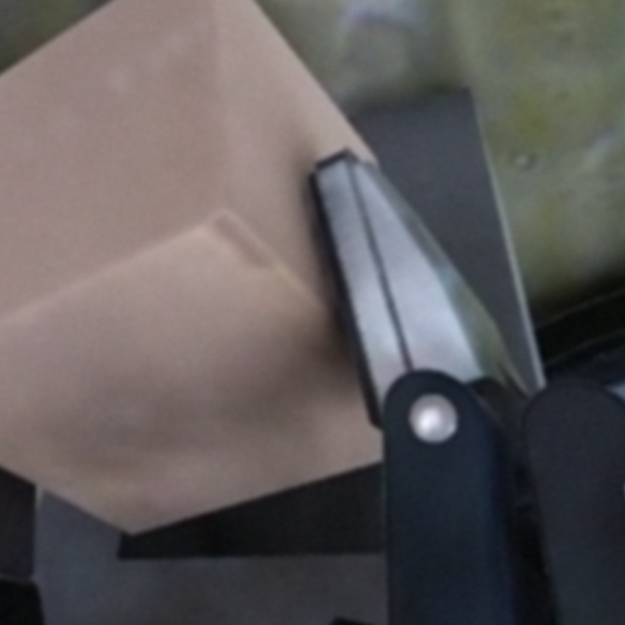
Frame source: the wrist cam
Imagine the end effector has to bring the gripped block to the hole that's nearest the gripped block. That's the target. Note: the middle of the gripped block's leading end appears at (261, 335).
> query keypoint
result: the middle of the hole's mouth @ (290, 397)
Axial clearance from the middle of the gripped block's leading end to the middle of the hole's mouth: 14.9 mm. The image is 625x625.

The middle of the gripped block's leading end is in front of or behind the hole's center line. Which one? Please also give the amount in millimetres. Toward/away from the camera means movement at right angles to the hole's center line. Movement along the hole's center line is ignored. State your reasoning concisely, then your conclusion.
Leading end at (261, 335), hole at (290, 397)
Gap along the axis ≈ 14.9 mm
Pushed straight in, it lands at (287, 384)
Its miss has a component of 13.2 px away from the viewer
Scale that way ≈ 4.06 px/mm
Offset = 13.2 / 4.06 = 3.3 mm
Answer: Behind, 3.3 mm
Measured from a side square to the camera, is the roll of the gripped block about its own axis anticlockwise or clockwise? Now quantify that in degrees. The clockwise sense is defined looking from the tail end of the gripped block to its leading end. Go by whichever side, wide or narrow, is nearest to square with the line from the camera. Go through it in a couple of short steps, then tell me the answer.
Across its leading end, its midline runs from (134, 386) to (411, 276)
Square to the camera, that would run from (156, 462) to (362, 213)
So it's rolled about 36° clockwise
Answer: Clockwise, 36°
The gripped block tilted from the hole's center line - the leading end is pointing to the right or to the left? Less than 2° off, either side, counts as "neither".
Right
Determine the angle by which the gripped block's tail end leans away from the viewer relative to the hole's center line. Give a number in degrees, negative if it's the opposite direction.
-4
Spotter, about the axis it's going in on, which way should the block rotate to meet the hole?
Clockwise
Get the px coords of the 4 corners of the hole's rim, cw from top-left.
(173, 303), (440, 258), (480, 550), (115, 560)
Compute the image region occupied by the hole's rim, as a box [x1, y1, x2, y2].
[115, 258, 480, 560]
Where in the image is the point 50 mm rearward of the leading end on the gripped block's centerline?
(90, 187)
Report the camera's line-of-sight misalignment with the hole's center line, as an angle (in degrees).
41°
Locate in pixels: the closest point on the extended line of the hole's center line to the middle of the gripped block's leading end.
(263, 349)
